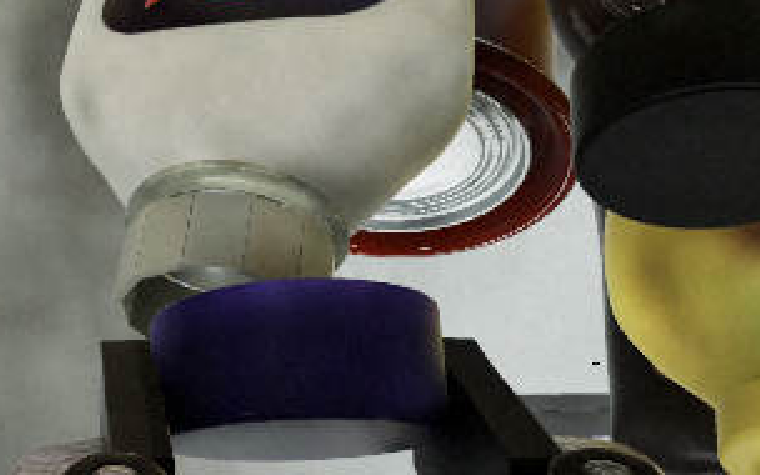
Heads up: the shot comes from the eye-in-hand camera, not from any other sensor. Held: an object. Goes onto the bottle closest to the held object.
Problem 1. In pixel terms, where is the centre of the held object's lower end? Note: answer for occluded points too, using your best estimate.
[289, 317]
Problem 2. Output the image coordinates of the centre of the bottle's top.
[219, 321]
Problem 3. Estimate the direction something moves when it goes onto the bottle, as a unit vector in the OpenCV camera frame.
[0.19, -0.85, 0.49]
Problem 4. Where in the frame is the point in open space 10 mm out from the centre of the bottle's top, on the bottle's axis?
[211, 375]
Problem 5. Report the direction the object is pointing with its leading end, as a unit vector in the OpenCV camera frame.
[-0.01, -0.95, 0.30]
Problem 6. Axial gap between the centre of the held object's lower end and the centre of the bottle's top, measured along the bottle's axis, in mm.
11.5 mm
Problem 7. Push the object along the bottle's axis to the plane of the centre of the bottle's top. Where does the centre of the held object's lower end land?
[297, 248]
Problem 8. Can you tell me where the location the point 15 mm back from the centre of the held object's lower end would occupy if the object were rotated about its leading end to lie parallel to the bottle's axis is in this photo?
[277, 415]
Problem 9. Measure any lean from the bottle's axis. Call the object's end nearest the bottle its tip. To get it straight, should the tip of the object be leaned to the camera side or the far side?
Lean it 13.4° to the far side.
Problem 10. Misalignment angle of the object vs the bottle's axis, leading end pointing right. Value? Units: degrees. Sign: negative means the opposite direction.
-10.7
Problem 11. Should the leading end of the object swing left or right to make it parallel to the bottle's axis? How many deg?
right, 10.7 deg
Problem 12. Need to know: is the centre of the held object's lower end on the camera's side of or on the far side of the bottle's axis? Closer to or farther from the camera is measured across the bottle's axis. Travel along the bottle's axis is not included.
camera's side
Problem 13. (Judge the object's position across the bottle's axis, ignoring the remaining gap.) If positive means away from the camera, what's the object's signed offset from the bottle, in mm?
-26.7 mm
